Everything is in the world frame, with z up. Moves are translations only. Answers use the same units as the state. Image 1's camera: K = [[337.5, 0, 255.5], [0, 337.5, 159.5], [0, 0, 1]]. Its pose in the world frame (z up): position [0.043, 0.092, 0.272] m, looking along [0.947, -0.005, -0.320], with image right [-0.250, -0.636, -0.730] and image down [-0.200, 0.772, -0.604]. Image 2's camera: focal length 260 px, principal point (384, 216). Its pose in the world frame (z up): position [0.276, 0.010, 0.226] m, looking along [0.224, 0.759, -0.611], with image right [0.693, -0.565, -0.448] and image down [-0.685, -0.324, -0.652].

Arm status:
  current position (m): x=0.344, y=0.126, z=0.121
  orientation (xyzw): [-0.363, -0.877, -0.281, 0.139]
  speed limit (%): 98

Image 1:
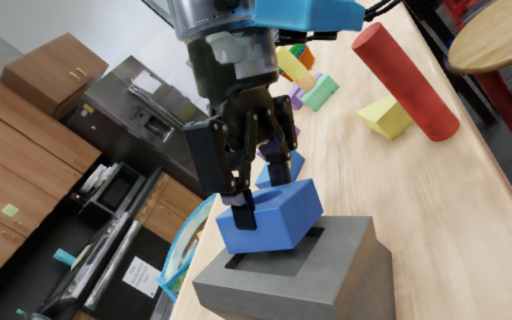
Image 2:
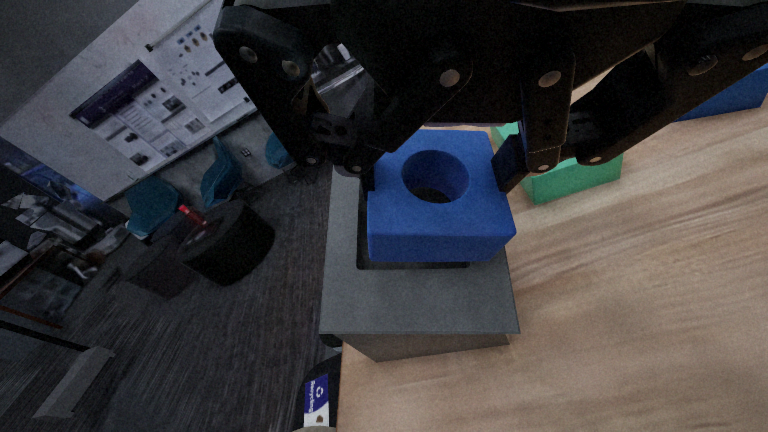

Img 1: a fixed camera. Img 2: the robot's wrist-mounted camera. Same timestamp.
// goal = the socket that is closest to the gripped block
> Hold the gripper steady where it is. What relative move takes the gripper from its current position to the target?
x=0.000, y=0.000, z=0.000
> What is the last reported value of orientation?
[-0.363, -0.877, -0.281, 0.139]
